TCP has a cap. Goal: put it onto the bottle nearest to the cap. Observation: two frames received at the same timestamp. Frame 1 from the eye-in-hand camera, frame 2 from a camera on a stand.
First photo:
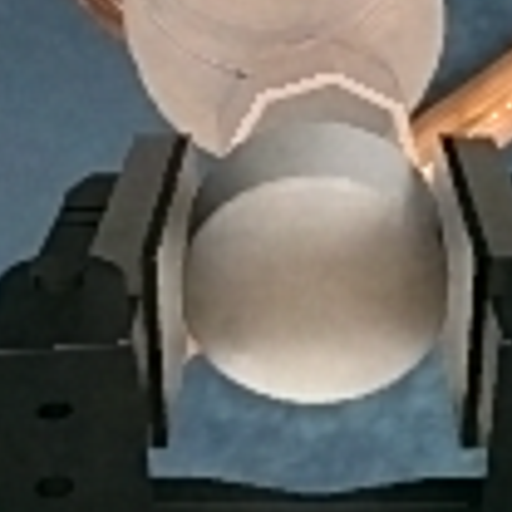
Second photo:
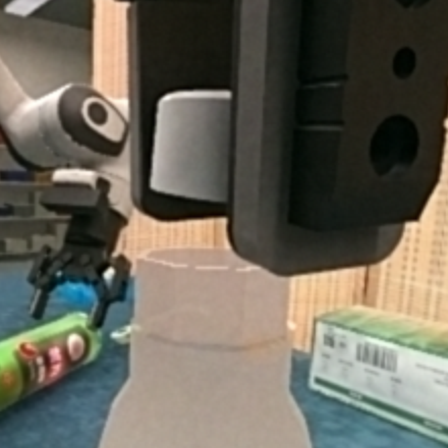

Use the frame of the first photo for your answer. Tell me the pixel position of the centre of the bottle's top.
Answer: [322, 164]
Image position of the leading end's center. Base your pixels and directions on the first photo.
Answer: [314, 235]
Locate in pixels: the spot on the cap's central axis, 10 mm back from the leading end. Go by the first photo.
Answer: [314, 280]
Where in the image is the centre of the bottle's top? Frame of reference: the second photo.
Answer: [211, 256]
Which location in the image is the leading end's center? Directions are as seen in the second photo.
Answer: [246, 195]
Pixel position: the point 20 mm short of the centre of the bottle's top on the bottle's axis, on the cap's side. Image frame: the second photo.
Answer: [217, 129]
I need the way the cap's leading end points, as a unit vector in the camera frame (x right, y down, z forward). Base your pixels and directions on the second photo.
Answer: [-0.09, 0.98, 0.20]
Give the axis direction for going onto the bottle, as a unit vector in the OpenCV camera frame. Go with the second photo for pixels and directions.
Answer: [-0.03, 0.99, 0.12]
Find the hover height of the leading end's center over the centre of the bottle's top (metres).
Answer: 0.010
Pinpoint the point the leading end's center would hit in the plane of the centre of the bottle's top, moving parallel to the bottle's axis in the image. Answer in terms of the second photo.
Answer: [243, 257]
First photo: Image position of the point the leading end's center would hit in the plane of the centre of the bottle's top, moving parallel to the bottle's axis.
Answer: [306, 197]
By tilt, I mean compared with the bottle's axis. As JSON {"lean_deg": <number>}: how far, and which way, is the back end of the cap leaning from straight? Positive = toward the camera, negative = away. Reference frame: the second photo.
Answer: {"lean_deg": 3}
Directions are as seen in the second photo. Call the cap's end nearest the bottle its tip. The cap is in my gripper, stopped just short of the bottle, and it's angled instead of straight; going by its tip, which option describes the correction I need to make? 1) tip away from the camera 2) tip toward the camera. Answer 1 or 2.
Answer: 2
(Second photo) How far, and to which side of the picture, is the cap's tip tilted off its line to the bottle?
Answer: 5° to the left
